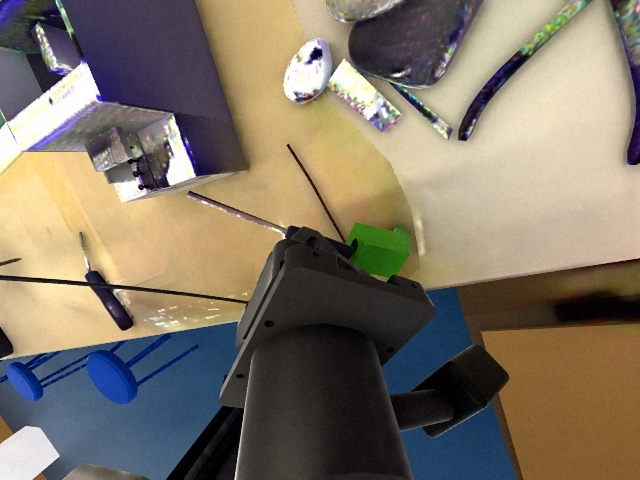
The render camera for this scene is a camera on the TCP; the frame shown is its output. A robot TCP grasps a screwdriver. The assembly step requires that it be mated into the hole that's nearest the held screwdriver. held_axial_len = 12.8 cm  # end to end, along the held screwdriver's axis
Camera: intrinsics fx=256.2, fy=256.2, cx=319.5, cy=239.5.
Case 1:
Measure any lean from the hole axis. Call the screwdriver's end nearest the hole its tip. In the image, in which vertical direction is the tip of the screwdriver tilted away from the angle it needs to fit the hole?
Down
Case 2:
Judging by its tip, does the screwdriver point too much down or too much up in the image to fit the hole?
down
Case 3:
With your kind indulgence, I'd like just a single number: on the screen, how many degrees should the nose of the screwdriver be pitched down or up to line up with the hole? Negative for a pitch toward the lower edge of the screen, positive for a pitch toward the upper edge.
+7°
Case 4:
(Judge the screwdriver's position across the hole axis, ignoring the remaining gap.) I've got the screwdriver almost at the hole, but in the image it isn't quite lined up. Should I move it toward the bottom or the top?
top
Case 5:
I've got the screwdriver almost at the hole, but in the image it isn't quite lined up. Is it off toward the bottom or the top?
bottom
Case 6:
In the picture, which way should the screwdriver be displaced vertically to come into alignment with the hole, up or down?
Up
